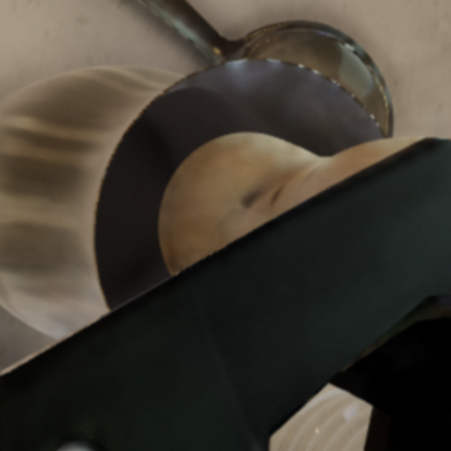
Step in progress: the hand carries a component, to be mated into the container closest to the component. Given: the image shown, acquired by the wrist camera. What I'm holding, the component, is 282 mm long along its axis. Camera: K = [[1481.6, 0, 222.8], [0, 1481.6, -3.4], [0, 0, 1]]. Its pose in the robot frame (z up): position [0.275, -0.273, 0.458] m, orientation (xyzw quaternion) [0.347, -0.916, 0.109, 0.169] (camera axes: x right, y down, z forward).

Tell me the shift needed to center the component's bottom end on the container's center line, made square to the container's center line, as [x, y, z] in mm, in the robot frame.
[-4.5, -2.0, 0.0]
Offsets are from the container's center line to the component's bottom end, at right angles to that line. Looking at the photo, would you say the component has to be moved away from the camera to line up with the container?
Yes
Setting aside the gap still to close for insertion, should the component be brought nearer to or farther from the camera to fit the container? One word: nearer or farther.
farther
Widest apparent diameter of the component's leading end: 183 px
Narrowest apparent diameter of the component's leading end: 171 px
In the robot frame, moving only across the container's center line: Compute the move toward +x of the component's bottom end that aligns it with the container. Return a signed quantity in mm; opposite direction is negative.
-4.5
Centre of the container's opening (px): (258, 229)
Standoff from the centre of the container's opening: 2.9 mm
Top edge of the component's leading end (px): (258, 134)
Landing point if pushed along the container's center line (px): (239, 223)
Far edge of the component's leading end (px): (329, 237)
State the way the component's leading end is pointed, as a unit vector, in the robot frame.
[-0.08, -0.06, -0.99]
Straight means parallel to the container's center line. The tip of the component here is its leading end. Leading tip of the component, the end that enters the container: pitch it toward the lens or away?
Toward the lens
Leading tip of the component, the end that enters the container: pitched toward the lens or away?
Away
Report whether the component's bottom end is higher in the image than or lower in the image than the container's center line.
Higher
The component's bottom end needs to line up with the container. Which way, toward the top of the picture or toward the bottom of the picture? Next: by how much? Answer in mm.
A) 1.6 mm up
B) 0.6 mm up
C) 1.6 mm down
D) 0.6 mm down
D
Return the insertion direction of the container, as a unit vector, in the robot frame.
[0.00, 0.00, -1.00]
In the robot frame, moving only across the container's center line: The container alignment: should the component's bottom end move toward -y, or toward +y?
-y
